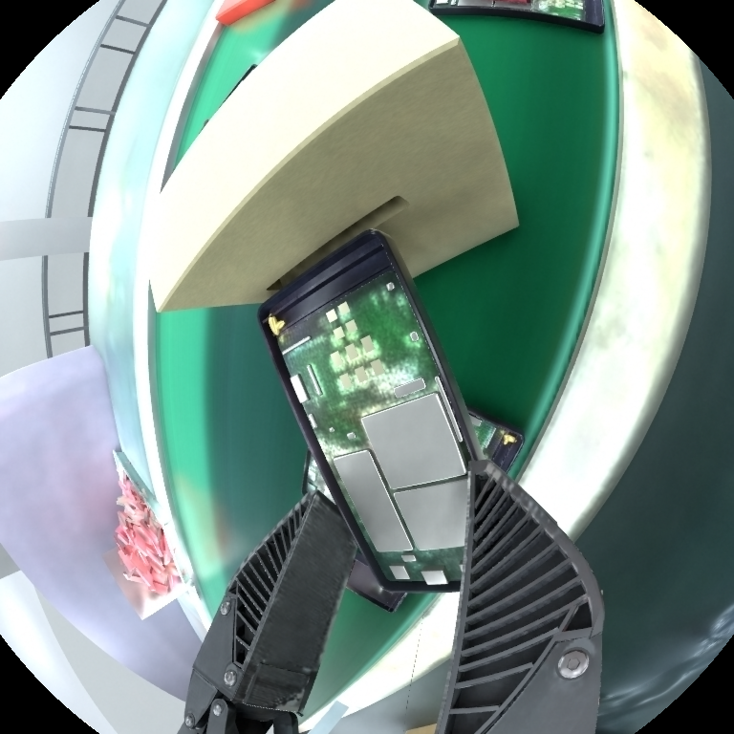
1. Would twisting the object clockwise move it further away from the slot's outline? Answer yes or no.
Yes
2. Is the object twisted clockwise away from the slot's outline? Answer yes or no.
Yes
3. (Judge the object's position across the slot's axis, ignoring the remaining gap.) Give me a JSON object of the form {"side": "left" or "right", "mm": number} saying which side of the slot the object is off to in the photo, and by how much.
{"side": "left", "mm": 7.1}
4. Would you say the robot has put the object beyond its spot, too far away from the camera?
Yes
